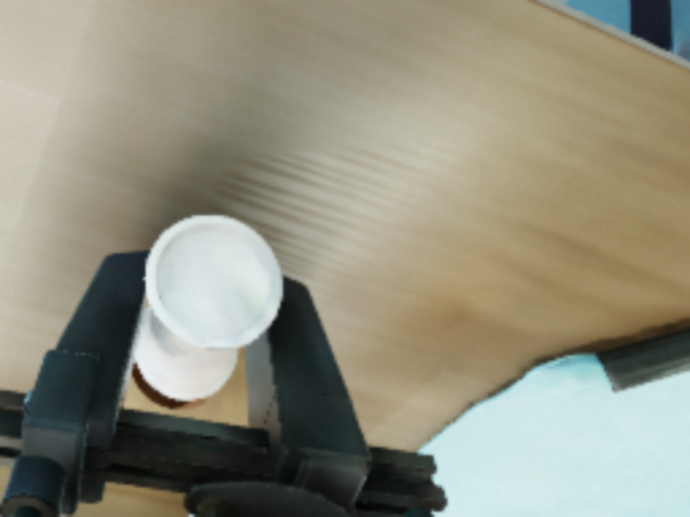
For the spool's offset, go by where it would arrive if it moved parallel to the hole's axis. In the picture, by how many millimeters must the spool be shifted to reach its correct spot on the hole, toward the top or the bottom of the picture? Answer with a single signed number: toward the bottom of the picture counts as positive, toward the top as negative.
+1.8 mm
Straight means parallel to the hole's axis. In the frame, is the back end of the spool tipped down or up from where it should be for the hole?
up
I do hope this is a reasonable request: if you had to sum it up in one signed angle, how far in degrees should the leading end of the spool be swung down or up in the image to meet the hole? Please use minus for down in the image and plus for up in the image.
+10°
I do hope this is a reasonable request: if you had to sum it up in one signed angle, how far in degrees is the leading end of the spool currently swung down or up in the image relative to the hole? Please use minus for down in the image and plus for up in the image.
-10°
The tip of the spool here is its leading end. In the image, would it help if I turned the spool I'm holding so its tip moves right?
No
